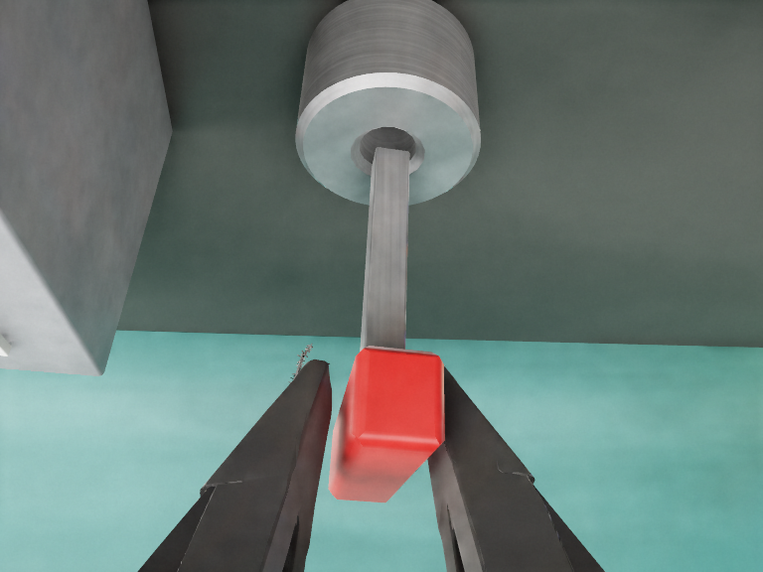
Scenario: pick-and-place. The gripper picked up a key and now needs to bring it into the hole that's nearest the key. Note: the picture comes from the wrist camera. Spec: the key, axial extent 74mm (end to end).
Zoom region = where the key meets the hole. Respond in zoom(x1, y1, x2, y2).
zoom(310, 120, 480, 290)
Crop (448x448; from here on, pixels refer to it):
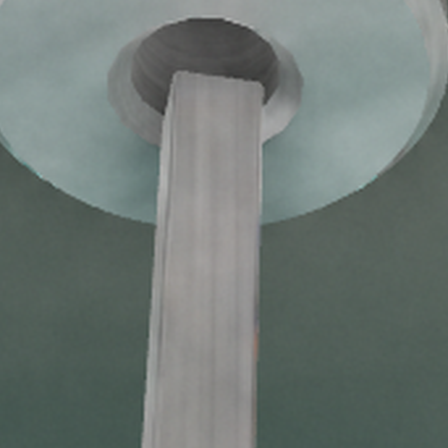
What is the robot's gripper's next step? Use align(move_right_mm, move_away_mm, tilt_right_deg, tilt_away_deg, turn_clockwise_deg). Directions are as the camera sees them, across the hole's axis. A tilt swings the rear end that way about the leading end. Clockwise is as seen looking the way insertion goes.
align(-0.7, -0.3, 1, -1, 0)
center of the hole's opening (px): (204, 89)
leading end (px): (212, 102)
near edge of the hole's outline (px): (206, 21)
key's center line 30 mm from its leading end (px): (199, 386)
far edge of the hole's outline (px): (203, 150)
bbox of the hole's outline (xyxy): [113, 22, 296, 150]
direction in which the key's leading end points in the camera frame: [0.04, -0.87, 0.50]
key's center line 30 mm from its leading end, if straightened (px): (205, 383)
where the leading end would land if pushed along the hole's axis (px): (212, 92)
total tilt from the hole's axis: 1.3 deg
